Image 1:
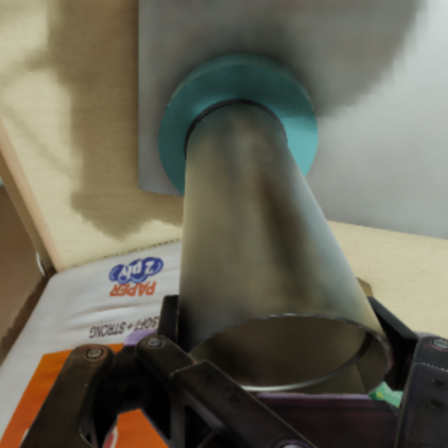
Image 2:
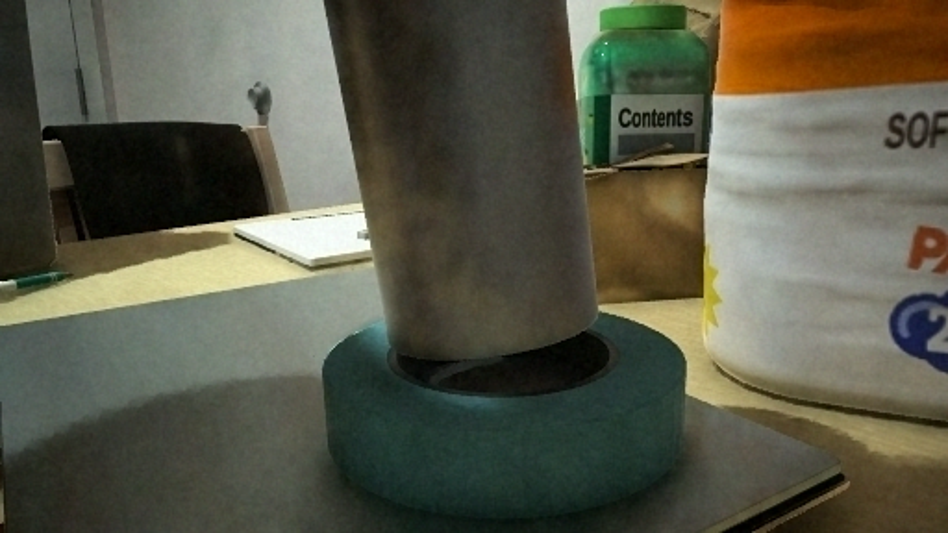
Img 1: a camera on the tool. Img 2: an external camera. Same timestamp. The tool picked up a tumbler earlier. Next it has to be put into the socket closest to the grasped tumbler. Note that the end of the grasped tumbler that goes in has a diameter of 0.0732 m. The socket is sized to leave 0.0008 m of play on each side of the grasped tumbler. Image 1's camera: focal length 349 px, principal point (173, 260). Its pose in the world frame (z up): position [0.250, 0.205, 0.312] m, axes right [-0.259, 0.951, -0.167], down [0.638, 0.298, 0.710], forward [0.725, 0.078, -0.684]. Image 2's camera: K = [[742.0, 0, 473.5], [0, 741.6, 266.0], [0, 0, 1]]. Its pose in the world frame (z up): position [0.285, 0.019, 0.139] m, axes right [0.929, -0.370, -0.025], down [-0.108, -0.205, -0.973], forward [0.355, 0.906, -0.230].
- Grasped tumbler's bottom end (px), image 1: (233, 151)
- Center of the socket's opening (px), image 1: (234, 150)
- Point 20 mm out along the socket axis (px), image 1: (233, 163)
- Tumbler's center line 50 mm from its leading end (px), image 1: (240, 185)
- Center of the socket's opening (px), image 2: (502, 351)
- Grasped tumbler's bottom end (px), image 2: (493, 329)
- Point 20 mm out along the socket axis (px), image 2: (501, 296)
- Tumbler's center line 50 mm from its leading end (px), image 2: (472, 185)
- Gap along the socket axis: 9 mm
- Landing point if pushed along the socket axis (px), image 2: (494, 354)
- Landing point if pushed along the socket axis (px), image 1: (234, 145)

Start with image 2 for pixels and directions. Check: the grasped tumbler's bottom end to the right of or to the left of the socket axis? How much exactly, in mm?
Left, 3 mm

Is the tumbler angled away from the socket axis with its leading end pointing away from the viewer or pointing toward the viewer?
Toward

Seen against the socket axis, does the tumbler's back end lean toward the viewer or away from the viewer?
Away

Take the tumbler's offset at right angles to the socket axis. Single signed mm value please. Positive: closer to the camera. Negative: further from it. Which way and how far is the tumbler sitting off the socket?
3

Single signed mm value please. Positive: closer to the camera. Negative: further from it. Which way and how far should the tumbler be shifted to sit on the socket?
-3

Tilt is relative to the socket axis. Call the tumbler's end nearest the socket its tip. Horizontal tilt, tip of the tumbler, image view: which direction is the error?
Right

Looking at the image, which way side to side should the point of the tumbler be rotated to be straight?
Left
